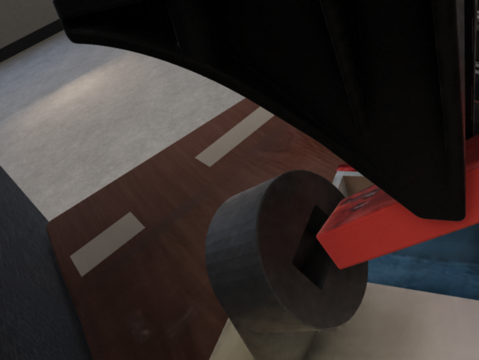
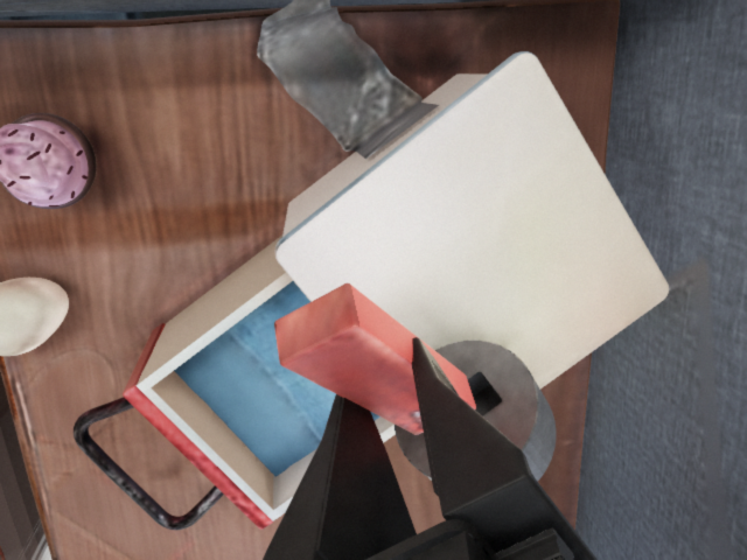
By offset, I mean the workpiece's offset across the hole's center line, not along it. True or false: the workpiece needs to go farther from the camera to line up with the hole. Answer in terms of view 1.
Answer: False

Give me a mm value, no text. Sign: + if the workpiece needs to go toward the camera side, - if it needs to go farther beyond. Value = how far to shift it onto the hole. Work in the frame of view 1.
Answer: 6.2

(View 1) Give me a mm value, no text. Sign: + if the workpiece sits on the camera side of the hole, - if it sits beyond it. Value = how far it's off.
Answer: -6.2

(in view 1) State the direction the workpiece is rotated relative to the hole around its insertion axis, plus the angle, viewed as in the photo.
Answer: clockwise, 17°

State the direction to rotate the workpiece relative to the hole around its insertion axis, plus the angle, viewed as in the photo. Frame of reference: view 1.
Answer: counterclockwise, 17°

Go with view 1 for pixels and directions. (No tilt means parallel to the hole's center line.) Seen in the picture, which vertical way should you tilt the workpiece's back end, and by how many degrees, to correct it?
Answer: Down, 6°

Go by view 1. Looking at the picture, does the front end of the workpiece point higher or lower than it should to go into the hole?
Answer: lower

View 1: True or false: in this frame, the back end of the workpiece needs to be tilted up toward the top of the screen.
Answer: False

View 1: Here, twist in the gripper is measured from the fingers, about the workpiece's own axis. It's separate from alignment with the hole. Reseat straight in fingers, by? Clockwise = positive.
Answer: -5°

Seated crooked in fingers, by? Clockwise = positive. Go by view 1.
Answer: +5°

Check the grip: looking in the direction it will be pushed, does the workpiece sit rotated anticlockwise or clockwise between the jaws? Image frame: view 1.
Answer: It sits rotated clockwise between the jaws.

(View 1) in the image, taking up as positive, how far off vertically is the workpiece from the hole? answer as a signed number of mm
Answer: +2.4 mm

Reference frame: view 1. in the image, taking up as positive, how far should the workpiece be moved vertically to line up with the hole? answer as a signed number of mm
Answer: -2.4 mm

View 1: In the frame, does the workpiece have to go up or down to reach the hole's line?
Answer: It has to go down in the frame.

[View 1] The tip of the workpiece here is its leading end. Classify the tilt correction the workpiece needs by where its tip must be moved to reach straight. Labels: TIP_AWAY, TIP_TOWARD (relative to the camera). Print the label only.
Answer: TIP_AWAY

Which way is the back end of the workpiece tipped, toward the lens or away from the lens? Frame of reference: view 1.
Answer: Away from the lens

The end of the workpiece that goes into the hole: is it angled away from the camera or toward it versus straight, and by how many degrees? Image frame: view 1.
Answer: Toward the camera, 3°
